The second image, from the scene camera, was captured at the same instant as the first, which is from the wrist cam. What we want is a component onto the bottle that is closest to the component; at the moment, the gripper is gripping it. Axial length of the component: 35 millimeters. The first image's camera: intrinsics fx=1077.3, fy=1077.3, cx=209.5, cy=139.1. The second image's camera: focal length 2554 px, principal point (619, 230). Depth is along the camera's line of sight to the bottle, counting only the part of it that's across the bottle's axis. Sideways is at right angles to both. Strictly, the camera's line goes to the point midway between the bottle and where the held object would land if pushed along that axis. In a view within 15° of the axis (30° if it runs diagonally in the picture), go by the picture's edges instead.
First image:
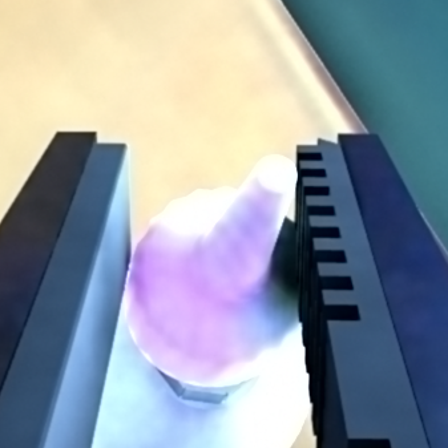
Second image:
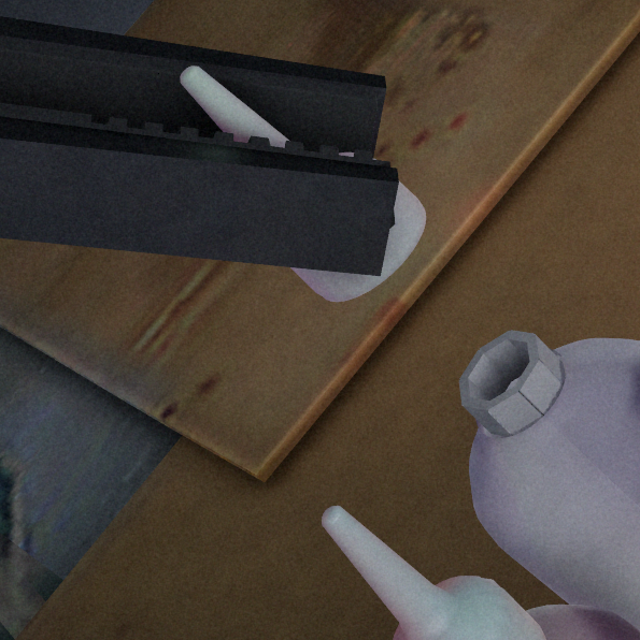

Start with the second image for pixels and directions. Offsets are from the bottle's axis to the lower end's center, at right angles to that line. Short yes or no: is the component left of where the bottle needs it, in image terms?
Yes
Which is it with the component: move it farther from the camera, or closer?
Move it closer to the camera, 3.0 mm.
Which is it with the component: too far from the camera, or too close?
Too far from the camera, 3.0 mm.
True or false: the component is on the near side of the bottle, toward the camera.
False
